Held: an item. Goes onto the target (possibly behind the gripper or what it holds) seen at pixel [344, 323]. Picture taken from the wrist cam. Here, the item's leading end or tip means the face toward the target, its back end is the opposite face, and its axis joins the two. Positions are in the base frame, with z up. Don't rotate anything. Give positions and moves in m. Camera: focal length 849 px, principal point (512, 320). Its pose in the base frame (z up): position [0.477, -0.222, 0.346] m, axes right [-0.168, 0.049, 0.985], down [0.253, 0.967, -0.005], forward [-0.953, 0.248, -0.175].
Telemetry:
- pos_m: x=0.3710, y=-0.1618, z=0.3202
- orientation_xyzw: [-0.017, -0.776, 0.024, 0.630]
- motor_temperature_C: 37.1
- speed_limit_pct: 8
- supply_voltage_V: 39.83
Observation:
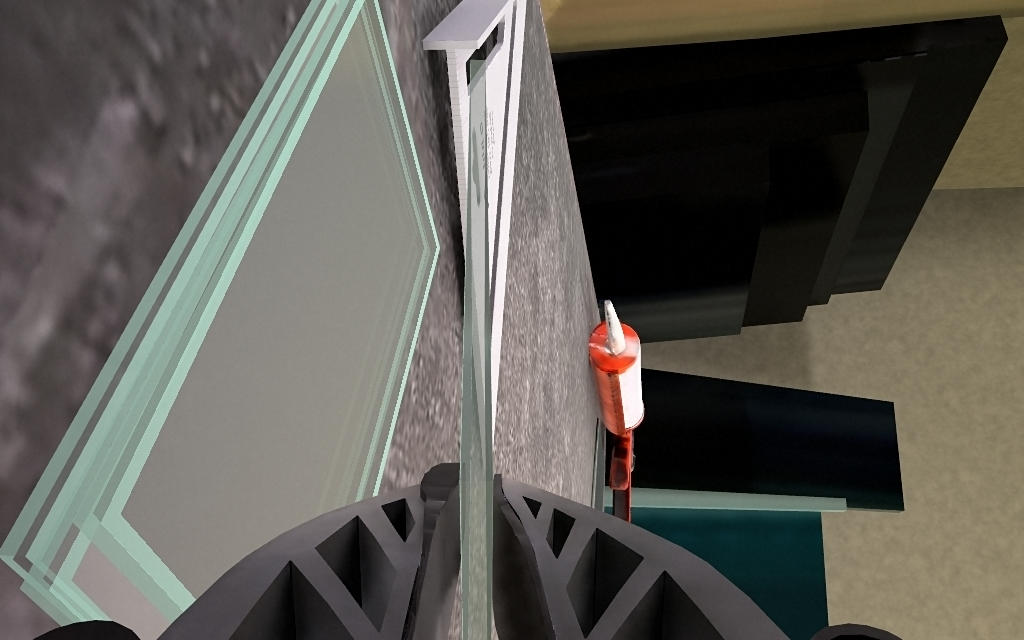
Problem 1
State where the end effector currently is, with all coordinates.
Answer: x=0.3710, y=-0.1618, z=0.3202
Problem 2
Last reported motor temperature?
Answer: 37.1 C
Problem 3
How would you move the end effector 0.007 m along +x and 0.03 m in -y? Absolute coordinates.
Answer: x=0.3780, y=-0.1918, z=0.3202
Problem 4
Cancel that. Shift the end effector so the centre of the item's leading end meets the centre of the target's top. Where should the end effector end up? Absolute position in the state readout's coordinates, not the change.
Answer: x=0.3744, y=-0.1740, z=0.2937
